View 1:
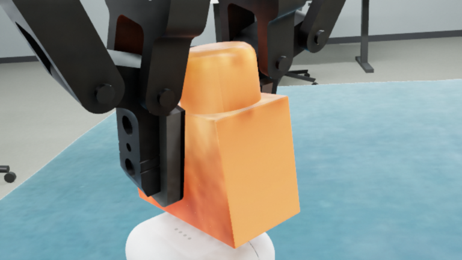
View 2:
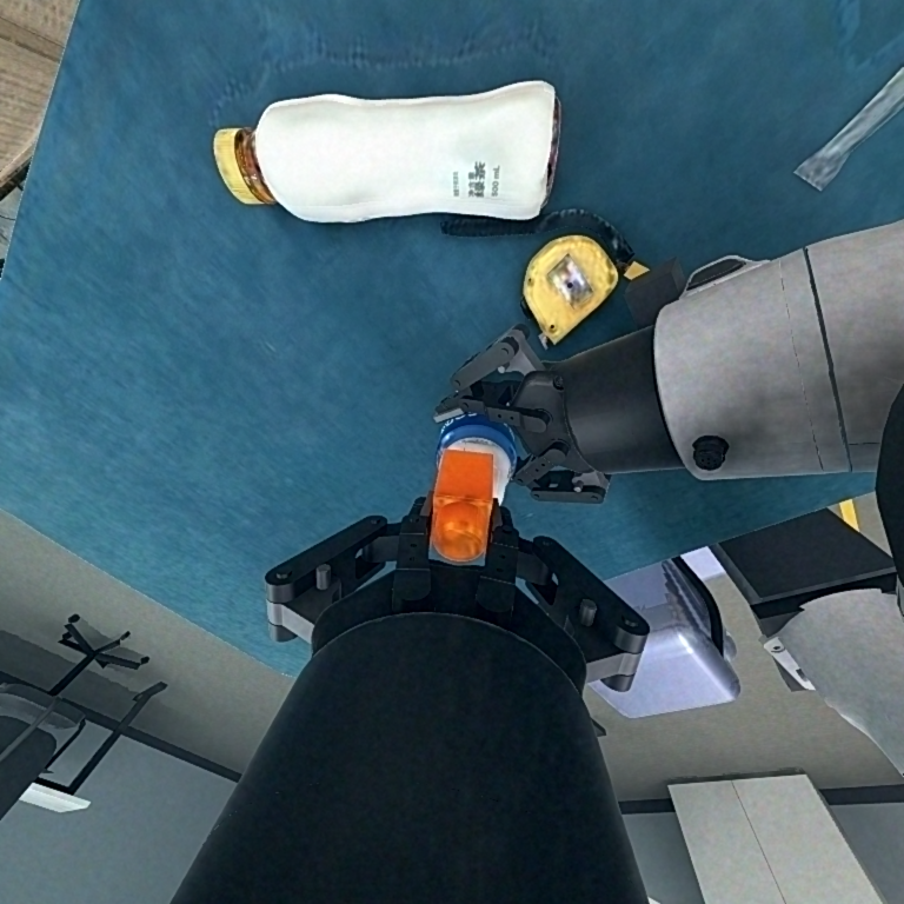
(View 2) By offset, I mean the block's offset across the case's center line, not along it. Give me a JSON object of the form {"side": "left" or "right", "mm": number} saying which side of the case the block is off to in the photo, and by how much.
{"side": "left", "mm": 5.6}
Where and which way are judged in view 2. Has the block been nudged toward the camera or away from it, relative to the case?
Toward it
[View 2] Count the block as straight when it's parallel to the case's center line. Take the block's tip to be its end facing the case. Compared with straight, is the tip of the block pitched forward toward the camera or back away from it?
The tip is pitched forward toward the camera.
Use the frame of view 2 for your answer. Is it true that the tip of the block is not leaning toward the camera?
No
